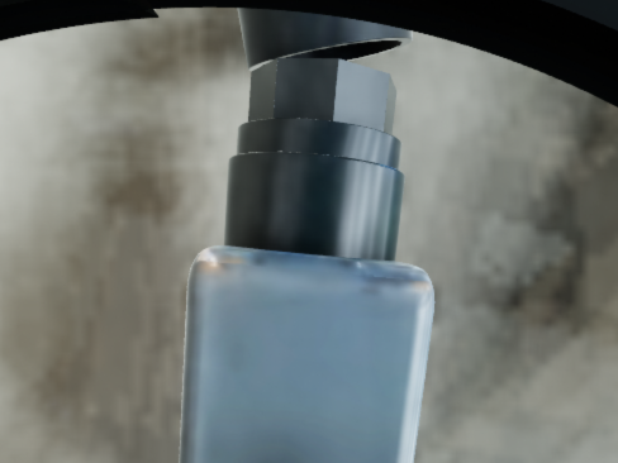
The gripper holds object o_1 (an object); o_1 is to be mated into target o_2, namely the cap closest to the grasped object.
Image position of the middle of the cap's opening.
(329, 56)
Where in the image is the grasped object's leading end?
(325, 81)
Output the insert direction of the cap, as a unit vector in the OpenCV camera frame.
[-0.15, -0.91, -0.39]
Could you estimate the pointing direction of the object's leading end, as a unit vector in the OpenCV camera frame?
[0.09, -0.97, -0.22]
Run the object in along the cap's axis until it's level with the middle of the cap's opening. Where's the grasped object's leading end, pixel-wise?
(321, 50)
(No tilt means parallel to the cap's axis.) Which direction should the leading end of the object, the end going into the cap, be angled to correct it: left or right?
left
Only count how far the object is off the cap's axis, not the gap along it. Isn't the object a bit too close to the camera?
Yes
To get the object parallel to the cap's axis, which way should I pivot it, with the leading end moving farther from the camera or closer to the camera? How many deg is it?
12 degrees closer
